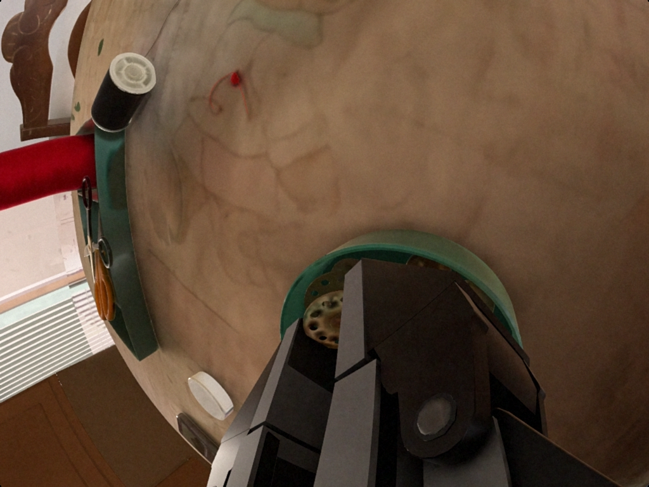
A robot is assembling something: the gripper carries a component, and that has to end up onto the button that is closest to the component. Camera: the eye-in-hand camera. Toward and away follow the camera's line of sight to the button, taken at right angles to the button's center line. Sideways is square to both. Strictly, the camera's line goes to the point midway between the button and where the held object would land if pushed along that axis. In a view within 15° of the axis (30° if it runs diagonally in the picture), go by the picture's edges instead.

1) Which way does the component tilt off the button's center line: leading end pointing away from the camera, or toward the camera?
Away
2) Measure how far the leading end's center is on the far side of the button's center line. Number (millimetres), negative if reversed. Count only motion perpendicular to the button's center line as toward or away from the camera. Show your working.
Leading end at (338, 299), button at (351, 283)
Gap along the axis ≈ 14.5 mm
Pushed straight on, it lands at (357, 280)
Its miss has a component of 6.4 px toward the camera
Scale that way ≈ 2.43 px/mm
Offset = 6.4 / 2.43 = 2.6 mm
Final answer: -2.6
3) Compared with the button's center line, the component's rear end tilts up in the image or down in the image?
Down
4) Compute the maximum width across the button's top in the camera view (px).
51 px
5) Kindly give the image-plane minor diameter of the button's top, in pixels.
42 px
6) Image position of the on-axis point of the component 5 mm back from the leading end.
(339, 309)
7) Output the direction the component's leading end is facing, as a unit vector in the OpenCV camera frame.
[-0.03, -0.44, 0.90]
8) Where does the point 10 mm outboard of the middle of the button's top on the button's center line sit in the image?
(338, 296)
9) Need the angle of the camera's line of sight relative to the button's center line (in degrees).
34°
